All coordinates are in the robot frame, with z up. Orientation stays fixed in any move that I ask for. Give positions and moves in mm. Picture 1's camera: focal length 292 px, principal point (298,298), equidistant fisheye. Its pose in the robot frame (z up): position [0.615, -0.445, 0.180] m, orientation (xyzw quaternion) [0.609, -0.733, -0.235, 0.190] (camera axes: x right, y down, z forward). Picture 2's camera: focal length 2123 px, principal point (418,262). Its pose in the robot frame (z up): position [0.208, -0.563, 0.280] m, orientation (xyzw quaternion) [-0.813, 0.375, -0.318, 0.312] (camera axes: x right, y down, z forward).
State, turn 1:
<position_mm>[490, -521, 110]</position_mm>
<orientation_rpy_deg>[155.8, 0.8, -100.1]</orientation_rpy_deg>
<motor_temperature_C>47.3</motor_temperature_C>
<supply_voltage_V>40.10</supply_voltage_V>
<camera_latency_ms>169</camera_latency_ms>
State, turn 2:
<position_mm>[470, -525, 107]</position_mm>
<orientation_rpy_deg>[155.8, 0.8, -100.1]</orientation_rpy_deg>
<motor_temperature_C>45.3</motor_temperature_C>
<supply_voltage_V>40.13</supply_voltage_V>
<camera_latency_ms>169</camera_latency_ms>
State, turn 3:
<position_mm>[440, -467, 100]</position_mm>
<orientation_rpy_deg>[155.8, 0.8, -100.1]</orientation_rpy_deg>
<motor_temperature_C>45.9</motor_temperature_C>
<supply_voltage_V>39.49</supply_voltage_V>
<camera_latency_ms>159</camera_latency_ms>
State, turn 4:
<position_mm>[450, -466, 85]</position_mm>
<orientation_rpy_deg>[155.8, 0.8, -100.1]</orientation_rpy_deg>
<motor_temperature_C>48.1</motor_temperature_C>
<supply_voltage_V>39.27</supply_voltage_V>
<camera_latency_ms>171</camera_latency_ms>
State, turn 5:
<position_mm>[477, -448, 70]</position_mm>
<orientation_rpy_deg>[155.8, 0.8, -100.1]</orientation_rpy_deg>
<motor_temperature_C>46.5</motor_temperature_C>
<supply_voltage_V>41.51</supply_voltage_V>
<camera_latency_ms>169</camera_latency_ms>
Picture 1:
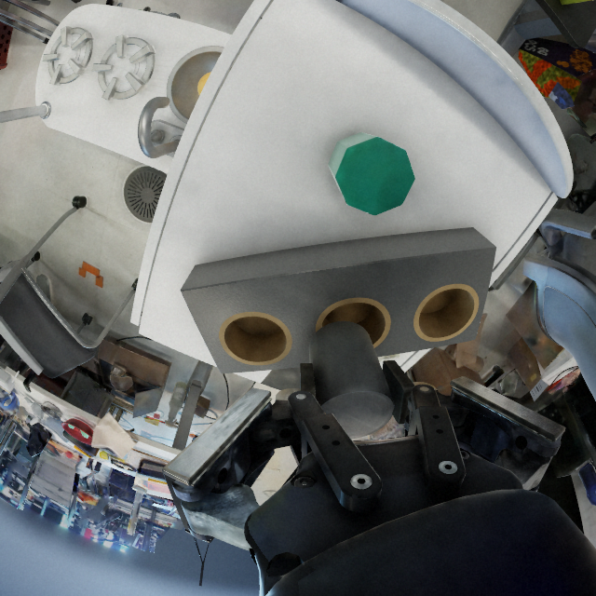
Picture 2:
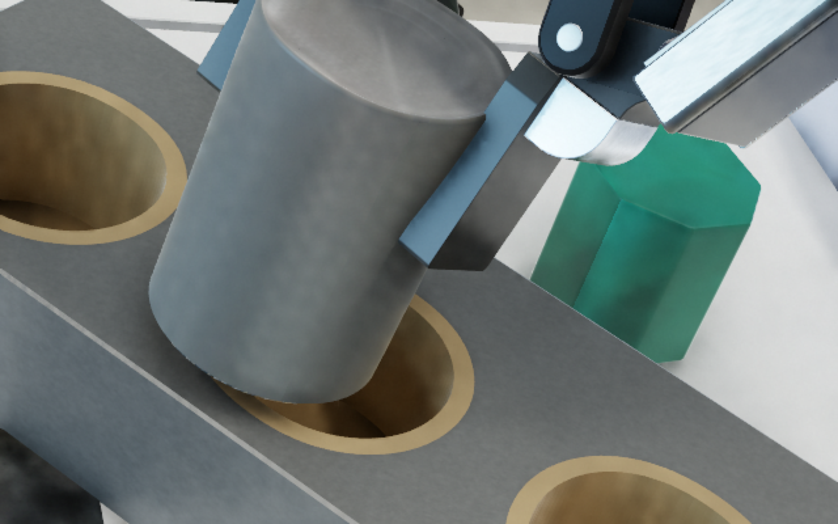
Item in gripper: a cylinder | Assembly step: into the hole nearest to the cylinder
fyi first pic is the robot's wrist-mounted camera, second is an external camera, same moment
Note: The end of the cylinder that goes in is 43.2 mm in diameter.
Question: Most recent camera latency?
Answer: 169 ms

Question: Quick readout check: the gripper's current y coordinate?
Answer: -448

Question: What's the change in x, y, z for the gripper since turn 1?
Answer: [-13, 73, -40]
